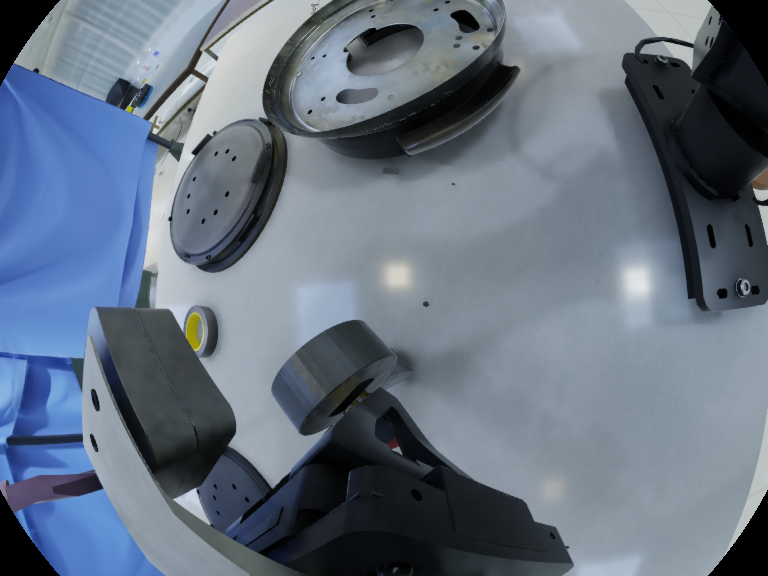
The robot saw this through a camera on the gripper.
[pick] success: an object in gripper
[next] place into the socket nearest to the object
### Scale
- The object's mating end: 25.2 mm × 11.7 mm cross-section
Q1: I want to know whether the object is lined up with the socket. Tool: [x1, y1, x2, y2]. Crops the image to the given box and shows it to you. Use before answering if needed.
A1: [270, 350, 410, 490]
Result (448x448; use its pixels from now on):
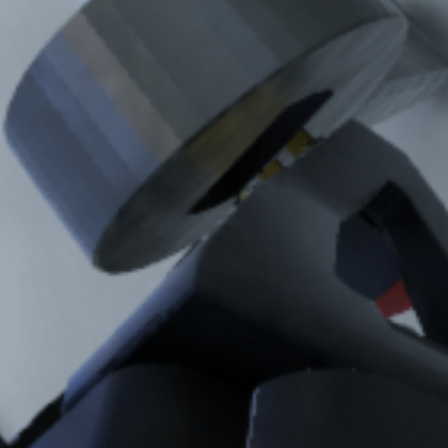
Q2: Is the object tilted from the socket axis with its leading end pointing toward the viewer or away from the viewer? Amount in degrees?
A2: Toward, 5°
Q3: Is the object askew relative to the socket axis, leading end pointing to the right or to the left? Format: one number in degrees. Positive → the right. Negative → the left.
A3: -3
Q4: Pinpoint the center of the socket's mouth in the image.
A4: (260, 154)
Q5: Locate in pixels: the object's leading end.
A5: (266, 167)
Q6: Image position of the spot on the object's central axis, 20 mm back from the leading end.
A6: (355, 256)
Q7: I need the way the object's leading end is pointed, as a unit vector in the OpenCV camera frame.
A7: [-0.71, -0.64, 0.30]
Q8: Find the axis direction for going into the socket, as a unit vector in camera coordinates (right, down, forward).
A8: [-0.66, -0.63, 0.40]
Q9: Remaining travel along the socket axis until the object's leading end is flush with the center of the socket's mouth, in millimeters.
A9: 1.3 mm
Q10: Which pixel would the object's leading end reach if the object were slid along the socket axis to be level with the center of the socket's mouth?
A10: (261, 161)
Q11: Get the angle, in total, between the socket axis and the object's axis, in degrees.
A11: 6°
